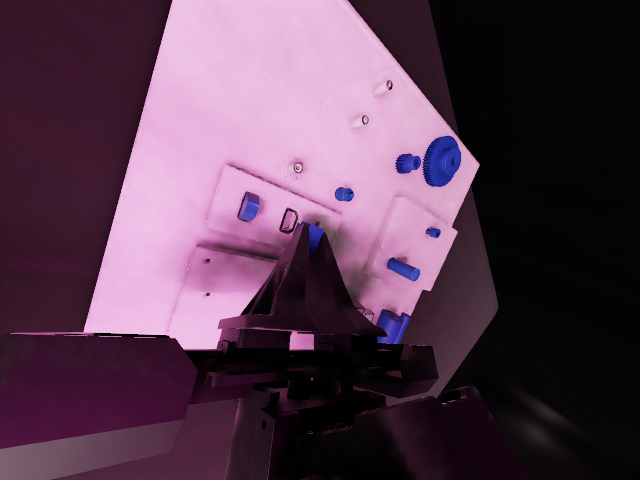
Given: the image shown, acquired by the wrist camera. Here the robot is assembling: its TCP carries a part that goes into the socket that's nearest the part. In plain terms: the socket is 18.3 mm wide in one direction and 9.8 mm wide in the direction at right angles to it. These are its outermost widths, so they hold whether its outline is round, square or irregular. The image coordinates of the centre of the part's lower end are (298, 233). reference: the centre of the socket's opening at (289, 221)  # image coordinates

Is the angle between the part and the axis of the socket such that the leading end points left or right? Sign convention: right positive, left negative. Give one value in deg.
-2
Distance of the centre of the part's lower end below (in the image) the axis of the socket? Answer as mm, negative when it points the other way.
+6.5
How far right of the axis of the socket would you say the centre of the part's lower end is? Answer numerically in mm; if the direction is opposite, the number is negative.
+0.8
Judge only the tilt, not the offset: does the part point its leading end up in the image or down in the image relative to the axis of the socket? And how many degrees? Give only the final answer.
3° down
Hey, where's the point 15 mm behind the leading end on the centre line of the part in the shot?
(305, 237)
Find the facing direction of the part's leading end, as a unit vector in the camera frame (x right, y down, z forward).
[-0.48, -0.22, 0.85]
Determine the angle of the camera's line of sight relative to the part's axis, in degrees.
25
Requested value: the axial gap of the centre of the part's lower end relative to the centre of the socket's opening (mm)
19.4
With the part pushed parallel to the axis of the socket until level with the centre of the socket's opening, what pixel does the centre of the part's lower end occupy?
(290, 228)
